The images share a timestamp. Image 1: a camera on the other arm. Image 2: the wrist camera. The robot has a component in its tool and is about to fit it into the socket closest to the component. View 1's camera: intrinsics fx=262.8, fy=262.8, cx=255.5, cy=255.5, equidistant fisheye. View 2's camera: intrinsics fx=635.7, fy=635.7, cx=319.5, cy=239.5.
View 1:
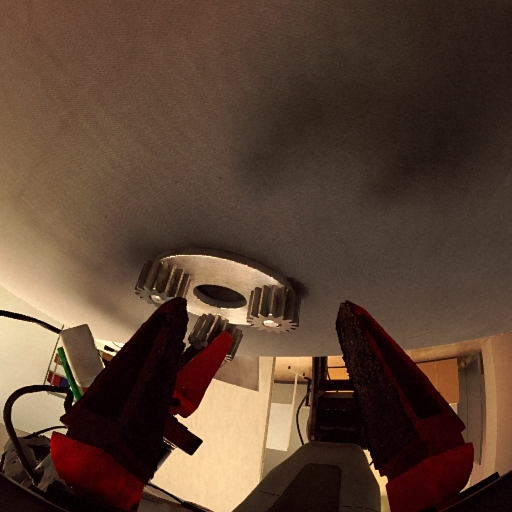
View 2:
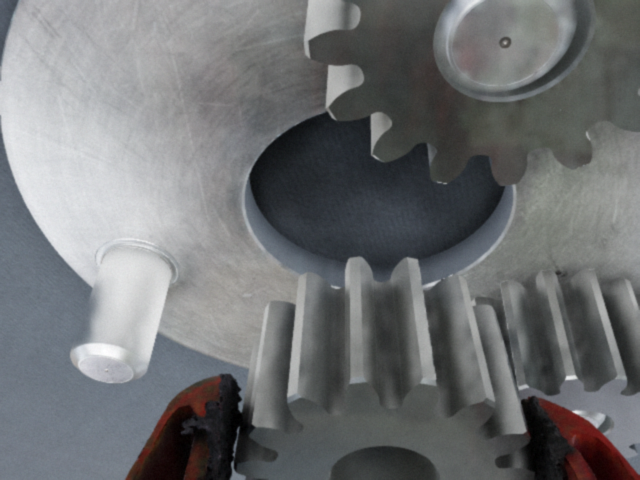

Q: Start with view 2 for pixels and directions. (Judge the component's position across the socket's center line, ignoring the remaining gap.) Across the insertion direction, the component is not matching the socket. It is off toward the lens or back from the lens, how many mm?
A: Back from the lens, 7 mm.

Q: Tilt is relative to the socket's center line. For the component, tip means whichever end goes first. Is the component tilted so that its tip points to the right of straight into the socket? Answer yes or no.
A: no

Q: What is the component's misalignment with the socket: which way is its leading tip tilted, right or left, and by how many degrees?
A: Left, 2 degrees

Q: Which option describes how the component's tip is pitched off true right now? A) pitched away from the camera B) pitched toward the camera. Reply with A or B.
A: A
